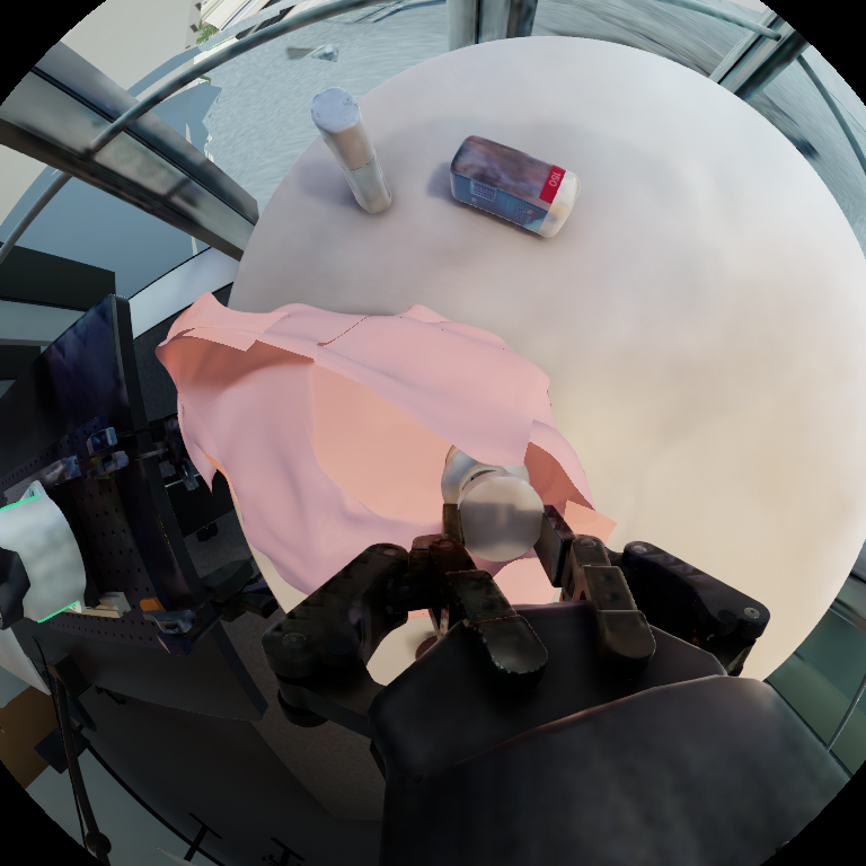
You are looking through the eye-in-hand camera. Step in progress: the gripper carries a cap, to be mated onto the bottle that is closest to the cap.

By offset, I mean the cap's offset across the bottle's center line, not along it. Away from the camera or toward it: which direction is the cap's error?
Toward the camera.
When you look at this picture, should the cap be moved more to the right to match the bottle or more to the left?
left
